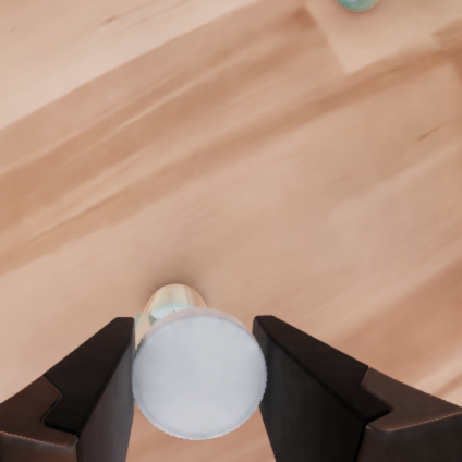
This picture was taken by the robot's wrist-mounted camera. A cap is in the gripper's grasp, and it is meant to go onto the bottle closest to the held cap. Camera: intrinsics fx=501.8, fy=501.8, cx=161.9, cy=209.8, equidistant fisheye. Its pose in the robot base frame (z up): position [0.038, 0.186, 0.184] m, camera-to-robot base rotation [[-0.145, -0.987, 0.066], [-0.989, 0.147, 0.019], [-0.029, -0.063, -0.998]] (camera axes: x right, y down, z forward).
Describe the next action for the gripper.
Tilt the cap's rear end 5 degrees up in the image, pivoting on its leading end. Move the cap 4.5 mm left and 0.7 mm down in the image. Then guide it straight on.
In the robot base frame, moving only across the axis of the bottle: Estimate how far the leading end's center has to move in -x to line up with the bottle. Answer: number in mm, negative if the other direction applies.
0.0
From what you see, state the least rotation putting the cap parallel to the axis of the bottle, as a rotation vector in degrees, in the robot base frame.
[0, 5, 0]
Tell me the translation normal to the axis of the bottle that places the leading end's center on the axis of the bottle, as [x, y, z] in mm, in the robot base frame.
[0.0, 4.5, 0.0]
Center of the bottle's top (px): [175, 348]
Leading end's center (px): [197, 369]
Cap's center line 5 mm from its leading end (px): [199, 377]
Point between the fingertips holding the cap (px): [193, 341]
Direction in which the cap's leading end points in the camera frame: [0.01, -0.02, 1.00]
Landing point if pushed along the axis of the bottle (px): [193, 345]
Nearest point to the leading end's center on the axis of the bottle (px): [175, 372]
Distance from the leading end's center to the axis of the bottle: 4.5 mm
